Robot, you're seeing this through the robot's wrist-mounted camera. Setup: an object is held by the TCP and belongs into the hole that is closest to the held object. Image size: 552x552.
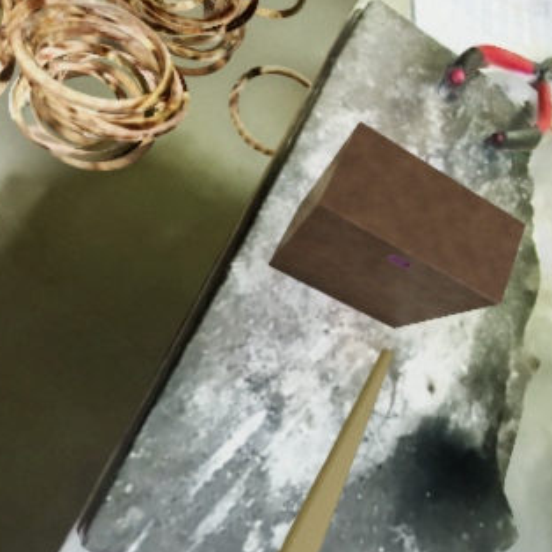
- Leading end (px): [388, 350]
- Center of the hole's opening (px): [399, 261]
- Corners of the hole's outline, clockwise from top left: [387, 258], [393, 255], [412, 265], [405, 268]
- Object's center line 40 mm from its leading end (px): [308, 531]
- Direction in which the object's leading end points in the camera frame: [0.39, -0.82, 0.42]
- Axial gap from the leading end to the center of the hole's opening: 23 mm
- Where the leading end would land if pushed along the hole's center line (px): [422, 264]
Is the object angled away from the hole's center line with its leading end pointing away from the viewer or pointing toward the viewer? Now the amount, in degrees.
Away, 3.9°
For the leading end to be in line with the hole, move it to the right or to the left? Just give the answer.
Left
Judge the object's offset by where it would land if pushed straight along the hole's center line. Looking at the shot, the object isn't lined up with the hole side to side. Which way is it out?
Right
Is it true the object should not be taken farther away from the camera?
No
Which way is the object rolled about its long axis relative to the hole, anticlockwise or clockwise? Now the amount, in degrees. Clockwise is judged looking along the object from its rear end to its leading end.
Hard to tell from this view: probably between 14.0° clockwise and 30.0° anticlockwise. A closer look or another angle would help.
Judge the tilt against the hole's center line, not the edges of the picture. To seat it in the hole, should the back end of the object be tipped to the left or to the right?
right
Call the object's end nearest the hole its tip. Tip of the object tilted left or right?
Right
